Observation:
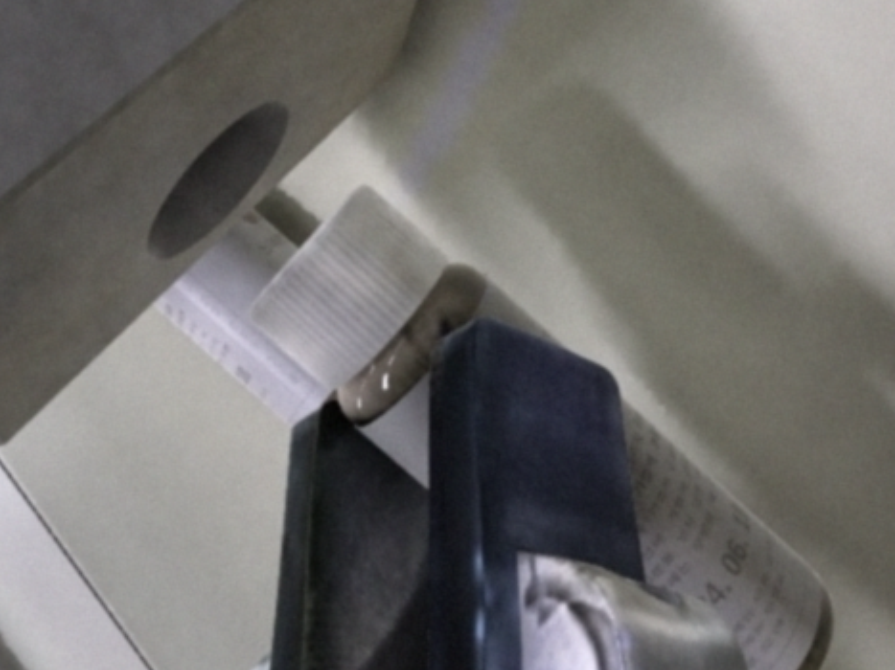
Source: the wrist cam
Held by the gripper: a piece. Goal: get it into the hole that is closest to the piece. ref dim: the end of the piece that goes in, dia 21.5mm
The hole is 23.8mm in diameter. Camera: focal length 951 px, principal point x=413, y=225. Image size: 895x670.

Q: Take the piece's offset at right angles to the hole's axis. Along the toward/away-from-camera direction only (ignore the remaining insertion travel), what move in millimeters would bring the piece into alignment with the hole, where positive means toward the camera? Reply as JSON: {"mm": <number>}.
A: {"mm": 2}

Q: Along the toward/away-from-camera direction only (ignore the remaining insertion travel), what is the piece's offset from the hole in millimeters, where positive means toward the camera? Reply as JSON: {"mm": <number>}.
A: {"mm": -2}

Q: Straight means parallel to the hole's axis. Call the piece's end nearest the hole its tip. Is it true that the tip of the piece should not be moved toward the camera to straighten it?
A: Yes

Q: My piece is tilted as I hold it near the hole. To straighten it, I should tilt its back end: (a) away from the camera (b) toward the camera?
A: b
